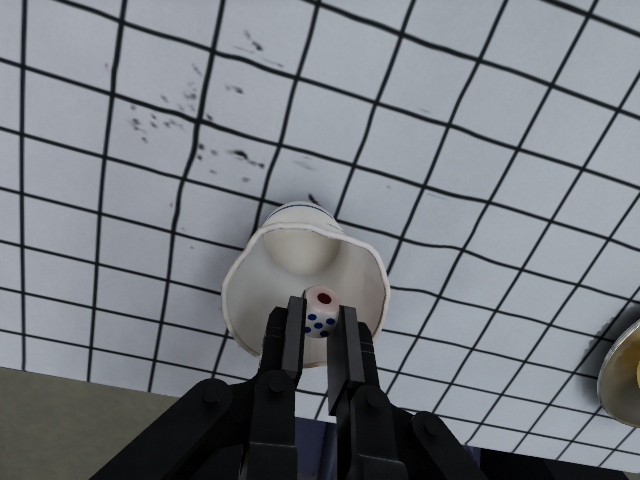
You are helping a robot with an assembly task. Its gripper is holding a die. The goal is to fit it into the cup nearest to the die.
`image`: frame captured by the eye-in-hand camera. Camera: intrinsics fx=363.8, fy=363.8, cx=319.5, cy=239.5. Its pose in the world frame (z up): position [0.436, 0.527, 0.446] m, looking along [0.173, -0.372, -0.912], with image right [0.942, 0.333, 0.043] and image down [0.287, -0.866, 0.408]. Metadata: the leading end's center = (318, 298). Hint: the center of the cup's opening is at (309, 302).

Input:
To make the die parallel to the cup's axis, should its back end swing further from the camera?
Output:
no

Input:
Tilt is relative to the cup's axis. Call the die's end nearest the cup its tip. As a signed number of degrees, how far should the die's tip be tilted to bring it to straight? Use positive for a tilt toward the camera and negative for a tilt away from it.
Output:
-10°

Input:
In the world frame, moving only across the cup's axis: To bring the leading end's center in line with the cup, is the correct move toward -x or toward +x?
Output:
-x

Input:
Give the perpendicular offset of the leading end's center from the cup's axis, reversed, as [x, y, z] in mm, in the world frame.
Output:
[-2.6, -4.9, 0.0]

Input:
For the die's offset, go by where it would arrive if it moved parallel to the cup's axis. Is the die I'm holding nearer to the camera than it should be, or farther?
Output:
It's nearer than it should be.

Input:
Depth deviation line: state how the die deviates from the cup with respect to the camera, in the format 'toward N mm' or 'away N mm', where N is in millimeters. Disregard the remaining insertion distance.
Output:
toward 3.6 mm

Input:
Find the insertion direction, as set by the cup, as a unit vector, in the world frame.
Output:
[0.00, 0.00, -1.00]

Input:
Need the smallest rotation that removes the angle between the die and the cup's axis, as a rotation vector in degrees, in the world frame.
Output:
[-11, -1, 0]

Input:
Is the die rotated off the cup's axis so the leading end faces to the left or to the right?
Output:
right

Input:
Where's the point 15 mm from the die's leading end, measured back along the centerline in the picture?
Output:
(318, 324)

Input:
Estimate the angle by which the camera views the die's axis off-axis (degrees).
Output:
43°

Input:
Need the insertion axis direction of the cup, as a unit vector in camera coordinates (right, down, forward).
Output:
[-0.04, -0.41, 0.91]

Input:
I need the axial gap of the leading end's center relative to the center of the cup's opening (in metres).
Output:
0.0025 m

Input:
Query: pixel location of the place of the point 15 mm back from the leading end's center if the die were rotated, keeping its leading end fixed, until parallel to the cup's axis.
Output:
(320, 319)

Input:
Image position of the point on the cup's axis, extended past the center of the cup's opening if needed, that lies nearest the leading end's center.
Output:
(309, 305)
